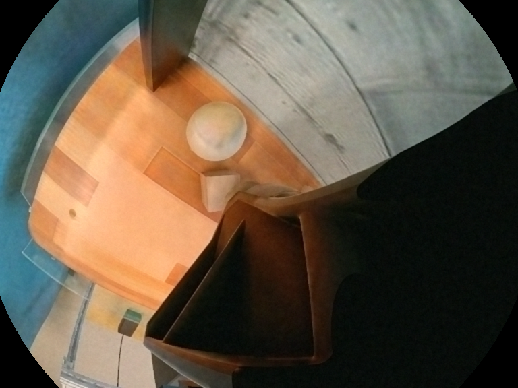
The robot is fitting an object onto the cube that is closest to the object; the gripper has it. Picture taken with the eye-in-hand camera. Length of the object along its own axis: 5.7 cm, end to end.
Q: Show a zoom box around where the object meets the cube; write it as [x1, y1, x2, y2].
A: [170, 130, 290, 250]
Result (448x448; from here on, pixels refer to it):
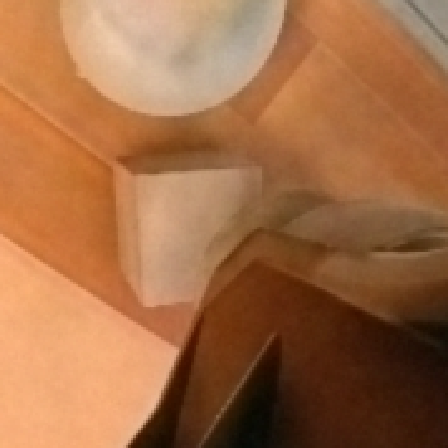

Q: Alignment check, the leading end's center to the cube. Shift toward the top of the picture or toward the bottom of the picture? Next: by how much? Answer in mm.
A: up, 8.1 mm

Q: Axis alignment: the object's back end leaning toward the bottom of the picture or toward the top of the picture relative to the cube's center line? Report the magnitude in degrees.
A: up, 2°

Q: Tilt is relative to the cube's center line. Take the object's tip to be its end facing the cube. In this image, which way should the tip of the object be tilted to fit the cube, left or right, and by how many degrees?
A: Left, 5 degrees

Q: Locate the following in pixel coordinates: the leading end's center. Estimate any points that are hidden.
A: (293, 290)

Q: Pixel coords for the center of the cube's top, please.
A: (201, 236)

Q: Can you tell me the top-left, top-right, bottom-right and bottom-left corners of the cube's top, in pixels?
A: (135, 173), (262, 165), (262, 292), (141, 307)

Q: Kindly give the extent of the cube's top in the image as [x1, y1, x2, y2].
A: [135, 165, 262, 307]

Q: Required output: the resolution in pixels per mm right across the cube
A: 4.4

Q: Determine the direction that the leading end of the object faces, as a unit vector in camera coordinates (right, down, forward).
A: [-0.37, -0.20, 0.91]

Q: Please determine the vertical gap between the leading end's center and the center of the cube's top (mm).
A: 19.9 mm

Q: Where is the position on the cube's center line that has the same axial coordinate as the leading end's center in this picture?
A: (230, 259)

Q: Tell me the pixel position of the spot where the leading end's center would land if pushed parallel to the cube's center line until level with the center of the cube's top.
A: (259, 264)

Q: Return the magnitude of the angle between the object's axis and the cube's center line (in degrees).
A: 5°
